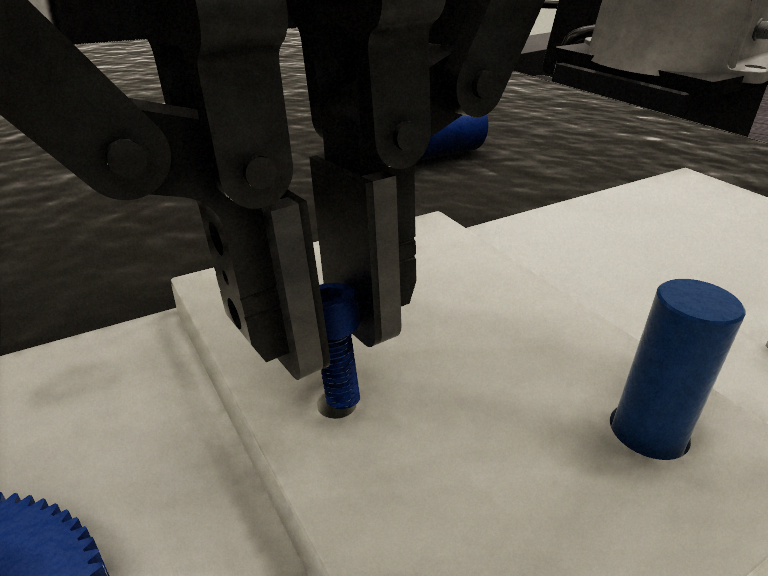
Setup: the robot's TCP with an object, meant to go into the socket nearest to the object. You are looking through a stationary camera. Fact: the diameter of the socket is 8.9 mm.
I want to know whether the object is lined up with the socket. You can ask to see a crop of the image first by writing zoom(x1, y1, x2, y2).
zoom(220, 250, 460, 490)
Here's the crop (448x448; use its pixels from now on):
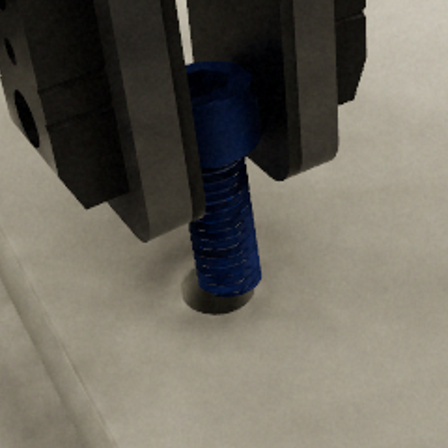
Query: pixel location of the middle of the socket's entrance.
(217, 286)
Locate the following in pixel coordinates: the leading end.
(230, 279)
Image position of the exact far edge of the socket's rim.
(216, 261)
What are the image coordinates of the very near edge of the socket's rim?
(218, 312)
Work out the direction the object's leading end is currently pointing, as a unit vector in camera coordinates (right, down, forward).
[0.10, 0.91, 0.41]
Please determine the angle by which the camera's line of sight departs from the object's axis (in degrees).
55.5°
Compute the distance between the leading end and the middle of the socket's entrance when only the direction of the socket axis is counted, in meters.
0.0043 m
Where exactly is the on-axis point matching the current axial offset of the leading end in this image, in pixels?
(216, 261)
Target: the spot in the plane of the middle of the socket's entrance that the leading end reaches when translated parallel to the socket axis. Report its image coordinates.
(230, 304)
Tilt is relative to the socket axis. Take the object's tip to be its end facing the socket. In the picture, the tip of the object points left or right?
right
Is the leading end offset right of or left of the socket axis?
Right
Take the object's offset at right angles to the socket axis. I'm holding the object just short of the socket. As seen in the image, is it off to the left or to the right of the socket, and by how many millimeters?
To the right, 1.6 mm
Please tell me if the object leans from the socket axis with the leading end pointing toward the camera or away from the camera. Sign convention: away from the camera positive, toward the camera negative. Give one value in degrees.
-9.3
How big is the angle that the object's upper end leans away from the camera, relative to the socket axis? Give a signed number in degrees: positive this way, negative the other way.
9.3
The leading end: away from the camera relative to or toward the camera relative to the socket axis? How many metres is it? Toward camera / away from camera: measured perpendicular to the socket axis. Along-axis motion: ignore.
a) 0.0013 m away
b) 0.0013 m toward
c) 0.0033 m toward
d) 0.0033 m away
c
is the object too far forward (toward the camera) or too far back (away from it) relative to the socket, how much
too far forward, 3.3 mm
